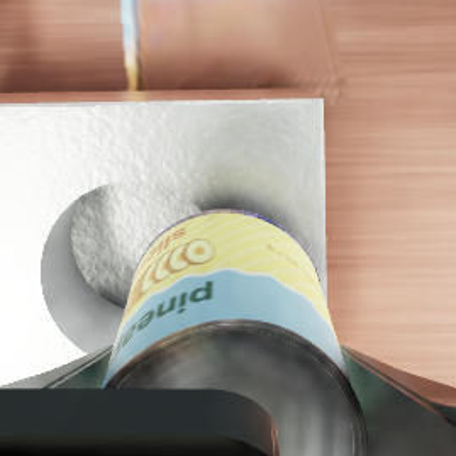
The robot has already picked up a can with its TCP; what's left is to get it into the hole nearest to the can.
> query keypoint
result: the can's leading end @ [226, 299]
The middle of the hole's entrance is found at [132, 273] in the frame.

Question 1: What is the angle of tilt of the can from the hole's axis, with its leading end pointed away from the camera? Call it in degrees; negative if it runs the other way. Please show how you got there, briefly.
If it were straight, the can would be seen about 28° from end-on
It's seen about 35° from end-on
Its back end leans 35 - 28 = 7° away from the camera, so its leading end points toward the camera
Answer: -7

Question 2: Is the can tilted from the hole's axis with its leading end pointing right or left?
Left
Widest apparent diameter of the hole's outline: 187 px
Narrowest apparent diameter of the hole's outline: 183 px
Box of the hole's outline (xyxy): [40, 180, 225, 366]
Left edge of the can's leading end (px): [132, 279]
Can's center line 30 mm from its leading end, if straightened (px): [224, 356]
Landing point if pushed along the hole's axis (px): [226, 291]
